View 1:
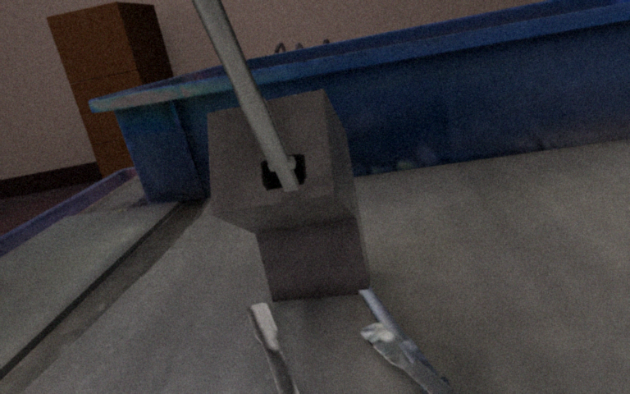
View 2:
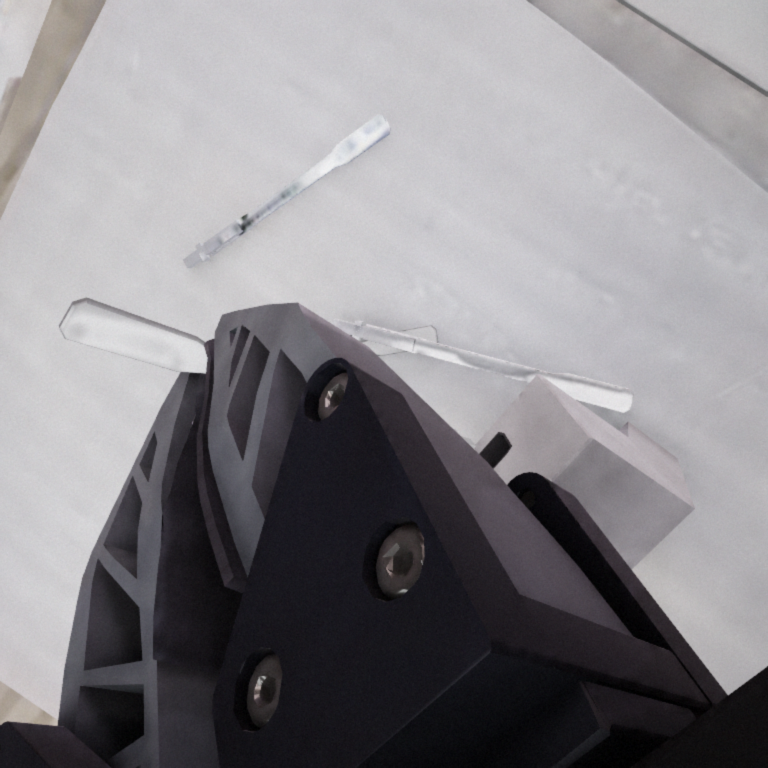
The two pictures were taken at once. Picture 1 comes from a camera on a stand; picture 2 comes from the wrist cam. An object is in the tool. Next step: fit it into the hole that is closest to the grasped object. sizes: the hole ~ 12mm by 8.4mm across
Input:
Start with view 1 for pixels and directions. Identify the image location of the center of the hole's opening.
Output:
[283, 171]

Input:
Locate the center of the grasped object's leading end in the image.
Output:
[291, 187]

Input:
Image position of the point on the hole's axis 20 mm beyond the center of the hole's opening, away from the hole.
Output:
[258, 149]

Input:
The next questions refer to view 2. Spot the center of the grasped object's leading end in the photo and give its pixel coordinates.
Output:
[468, 447]

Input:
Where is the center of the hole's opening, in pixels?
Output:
[490, 456]

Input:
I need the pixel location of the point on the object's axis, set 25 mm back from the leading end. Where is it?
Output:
[405, 427]

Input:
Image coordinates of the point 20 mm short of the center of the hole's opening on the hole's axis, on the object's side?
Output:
[430, 419]

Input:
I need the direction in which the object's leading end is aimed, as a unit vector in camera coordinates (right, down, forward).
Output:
[0.68, 0.26, 0.69]

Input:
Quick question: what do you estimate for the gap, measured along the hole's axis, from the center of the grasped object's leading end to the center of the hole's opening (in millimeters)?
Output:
2.9 mm

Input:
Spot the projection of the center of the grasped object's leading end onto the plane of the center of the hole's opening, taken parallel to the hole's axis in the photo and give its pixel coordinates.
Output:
[476, 452]

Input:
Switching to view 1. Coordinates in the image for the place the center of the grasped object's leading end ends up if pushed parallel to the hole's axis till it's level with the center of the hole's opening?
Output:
[294, 189]

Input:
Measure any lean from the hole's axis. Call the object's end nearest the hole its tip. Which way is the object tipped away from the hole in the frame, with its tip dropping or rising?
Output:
dropping

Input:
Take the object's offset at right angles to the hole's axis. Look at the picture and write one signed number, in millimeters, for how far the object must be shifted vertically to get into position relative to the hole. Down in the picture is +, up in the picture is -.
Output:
-5.5 mm

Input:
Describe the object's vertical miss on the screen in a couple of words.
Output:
Too far down

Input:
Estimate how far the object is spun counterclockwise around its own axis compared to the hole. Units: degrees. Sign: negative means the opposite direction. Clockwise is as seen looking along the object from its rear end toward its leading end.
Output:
-2

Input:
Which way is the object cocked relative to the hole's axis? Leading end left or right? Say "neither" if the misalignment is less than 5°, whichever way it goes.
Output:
neither

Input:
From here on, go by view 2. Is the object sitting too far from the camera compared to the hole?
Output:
Yes
